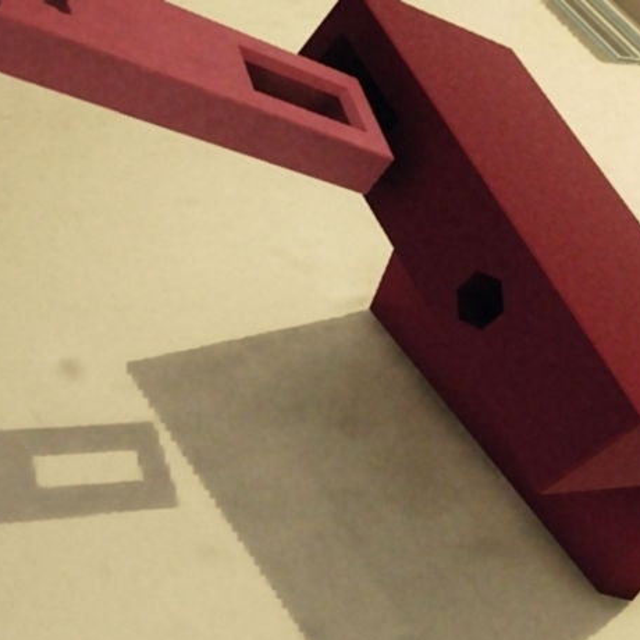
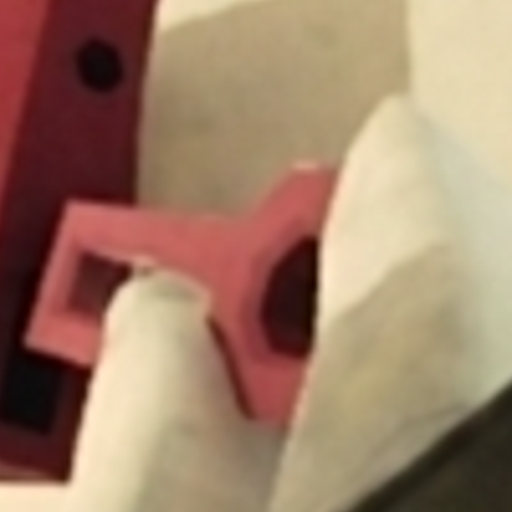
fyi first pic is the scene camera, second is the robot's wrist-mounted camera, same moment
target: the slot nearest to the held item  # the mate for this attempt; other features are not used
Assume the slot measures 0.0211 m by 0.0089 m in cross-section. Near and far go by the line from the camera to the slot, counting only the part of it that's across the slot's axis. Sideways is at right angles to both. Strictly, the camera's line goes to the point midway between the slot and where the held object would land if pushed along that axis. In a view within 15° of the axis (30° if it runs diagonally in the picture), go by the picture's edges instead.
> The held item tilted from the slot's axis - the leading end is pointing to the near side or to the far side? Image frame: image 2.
far side

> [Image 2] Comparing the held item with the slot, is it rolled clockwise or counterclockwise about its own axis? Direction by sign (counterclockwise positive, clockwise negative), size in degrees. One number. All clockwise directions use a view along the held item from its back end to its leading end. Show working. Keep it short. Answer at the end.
Across its leading end, its midline runs from (47, 352) to (91, 210)
Matched to the slot, that would run from (46, 351) to (93, 210)
So it's rolled about 1° counterclockwise
So: 1

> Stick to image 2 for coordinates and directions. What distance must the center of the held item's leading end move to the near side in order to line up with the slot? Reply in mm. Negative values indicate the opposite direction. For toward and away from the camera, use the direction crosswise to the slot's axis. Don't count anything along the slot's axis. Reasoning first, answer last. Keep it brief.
Image 2: leading end at (69, 280), slot at (37, 352)
Image 1: leading end at (361, 136), slot at (352, 95)
Let g be the gap along the axis, d the offset away from image 2's camera, and s the offset downward in image 2
s ≈ -8.4 mm
In image 2 it looks 6.1 mm out along the axis: 0.49 g + 0.87 d + 0.04 s = 6.1
In image 1 it looks -3.4 mm out along the axis: 0.69 g + 0.02 d + 0.72 s = -3.4
Solving: g = 3.7 mm, d = 5.3 mm
So: 5.3

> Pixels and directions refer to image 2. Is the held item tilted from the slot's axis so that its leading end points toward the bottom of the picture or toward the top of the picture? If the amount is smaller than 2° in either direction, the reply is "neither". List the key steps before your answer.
Leading end at (69, 280)
30 mm back along its center line: (200, 306)
If it were straight, that would be at (200, 245)
The difference has a component of 59.8 px toward the bottom of the picture
At about 8.61 px/mm, that's 59.8 / 8.61 = 6.9 mm
Its back end leans asin(6.9 / 30) = 13° that way, so its leading end points toward the top of the picture
So: up

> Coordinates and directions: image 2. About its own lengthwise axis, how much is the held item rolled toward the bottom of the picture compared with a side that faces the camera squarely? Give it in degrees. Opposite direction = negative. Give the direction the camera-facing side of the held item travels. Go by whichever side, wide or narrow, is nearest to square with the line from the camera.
-7
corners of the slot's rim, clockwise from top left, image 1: (342, 30), (399, 120), (363, 160), (309, 71)
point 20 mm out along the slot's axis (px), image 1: (265, 67)
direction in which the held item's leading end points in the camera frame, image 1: [0.85, 0.16, 0.51]
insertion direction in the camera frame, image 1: [0.75, 0.01, 0.66]
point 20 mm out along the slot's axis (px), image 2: (117, 337)
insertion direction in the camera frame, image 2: [-0.61, 0.27, 0.74]
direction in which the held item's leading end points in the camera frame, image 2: [-0.61, 0.04, 0.79]
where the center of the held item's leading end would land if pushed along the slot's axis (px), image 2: (55, 284)
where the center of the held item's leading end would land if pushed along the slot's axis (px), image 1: (376, 140)
